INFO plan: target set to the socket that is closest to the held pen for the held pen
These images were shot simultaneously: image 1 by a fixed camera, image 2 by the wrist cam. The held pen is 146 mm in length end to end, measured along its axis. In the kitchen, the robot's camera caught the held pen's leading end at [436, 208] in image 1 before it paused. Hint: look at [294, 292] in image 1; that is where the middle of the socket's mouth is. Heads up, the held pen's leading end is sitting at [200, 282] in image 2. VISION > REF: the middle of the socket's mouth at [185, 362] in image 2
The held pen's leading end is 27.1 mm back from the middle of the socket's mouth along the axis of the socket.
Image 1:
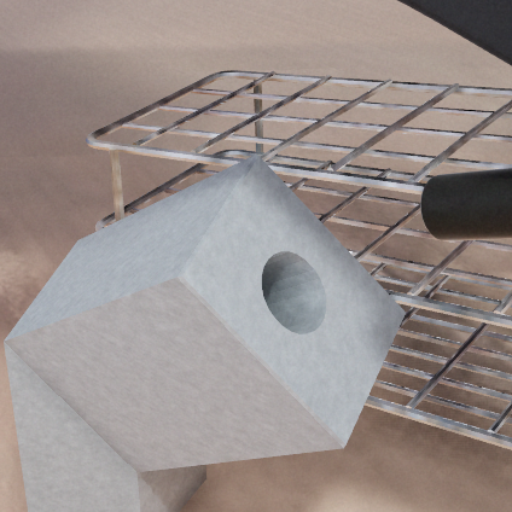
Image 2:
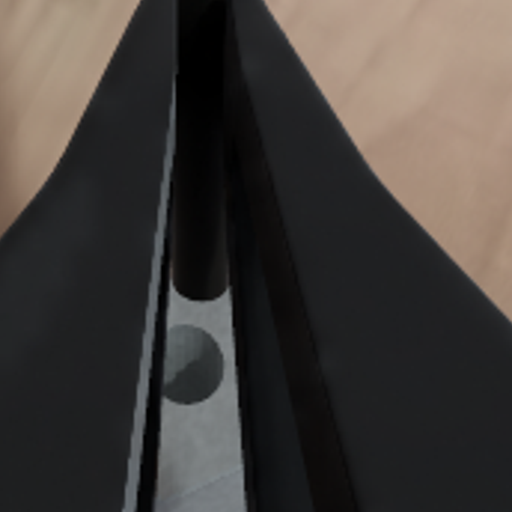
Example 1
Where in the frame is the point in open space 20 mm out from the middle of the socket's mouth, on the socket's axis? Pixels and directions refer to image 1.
[413, 256]
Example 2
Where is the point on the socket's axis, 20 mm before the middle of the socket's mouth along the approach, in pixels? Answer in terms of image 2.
[186, 281]
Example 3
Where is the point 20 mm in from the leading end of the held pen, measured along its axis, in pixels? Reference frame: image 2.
[201, 147]
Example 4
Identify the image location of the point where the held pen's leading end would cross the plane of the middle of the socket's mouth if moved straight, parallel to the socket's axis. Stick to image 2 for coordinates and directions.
[197, 396]
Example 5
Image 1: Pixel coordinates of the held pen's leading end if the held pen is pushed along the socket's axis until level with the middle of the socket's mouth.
[270, 265]
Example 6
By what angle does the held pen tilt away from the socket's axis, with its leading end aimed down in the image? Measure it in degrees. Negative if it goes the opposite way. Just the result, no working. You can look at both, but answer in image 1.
-14
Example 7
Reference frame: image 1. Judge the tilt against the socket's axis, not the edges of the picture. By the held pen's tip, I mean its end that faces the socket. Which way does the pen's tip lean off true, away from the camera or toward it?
Toward
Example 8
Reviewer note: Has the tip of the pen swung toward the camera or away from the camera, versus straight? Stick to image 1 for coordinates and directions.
The tip has swung 2° toward the camera.
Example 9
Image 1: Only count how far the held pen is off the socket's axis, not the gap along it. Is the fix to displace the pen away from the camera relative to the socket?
Yes
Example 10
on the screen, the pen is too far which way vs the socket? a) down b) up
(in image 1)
b
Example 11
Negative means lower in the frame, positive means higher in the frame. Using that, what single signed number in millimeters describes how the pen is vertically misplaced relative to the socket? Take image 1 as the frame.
+5 mm
